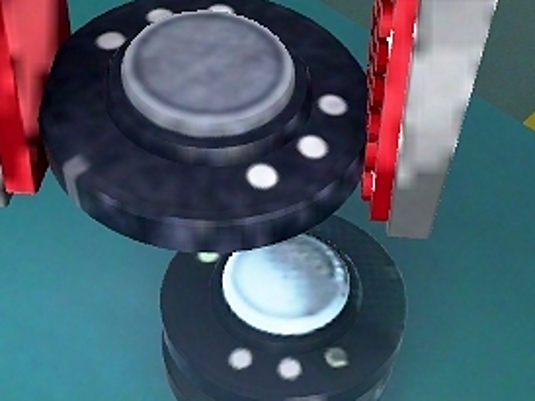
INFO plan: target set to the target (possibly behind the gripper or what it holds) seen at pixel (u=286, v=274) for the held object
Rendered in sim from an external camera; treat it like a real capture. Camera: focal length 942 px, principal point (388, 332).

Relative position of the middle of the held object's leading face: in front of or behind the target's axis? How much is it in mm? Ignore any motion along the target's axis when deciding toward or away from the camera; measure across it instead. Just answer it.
3 mm in front
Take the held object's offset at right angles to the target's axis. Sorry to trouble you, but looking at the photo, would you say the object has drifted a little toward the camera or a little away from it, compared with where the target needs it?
toward
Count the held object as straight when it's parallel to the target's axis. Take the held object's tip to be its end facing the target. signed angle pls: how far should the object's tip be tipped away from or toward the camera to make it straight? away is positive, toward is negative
-2°
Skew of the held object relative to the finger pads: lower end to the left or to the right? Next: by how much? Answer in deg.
1° left
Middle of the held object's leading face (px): (211, 130)
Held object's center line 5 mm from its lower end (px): (210, 96)
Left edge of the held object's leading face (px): (45, 124)
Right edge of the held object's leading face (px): (370, 135)
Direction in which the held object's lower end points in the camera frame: [-0.13, 0.55, 0.83]
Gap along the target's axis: 30 mm
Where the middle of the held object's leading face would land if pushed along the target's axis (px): (219, 292)
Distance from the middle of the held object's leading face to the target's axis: 10 mm
